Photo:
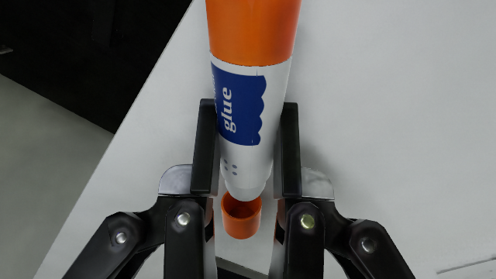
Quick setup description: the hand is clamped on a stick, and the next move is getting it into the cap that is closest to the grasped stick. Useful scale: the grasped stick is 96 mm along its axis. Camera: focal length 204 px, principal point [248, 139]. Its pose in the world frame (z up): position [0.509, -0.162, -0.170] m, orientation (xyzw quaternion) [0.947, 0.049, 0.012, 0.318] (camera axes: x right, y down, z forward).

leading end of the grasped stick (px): [245, 185]
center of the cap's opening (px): [241, 201]
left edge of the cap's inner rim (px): [222, 202]
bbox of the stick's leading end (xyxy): [227, 171, 262, 201]
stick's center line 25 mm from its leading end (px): [246, 157]
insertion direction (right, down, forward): [-0.01, 0.80, 0.60]
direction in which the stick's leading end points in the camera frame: [-0.04, 0.72, 0.69]
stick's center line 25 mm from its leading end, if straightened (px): [245, 153]

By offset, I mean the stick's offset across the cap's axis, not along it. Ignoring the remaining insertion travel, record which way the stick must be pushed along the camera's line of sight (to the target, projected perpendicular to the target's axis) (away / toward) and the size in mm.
Away, 3 mm

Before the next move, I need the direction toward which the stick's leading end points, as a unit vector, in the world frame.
[0.06, -0.99, -0.12]

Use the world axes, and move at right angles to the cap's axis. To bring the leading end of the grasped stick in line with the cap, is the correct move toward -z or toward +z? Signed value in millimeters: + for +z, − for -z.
-3

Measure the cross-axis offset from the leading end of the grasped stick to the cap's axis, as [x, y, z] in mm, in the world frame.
[-2.5, -0.2, -2.8]

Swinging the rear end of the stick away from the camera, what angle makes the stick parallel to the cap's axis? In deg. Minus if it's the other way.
+7

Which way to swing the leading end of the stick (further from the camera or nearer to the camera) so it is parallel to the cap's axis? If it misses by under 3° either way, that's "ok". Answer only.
nearer

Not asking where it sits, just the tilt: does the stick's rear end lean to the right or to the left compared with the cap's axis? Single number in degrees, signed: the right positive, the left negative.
+1

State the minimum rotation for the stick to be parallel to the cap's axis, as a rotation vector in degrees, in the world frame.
[-7, -1, 1]
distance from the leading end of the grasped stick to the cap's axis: 4 mm
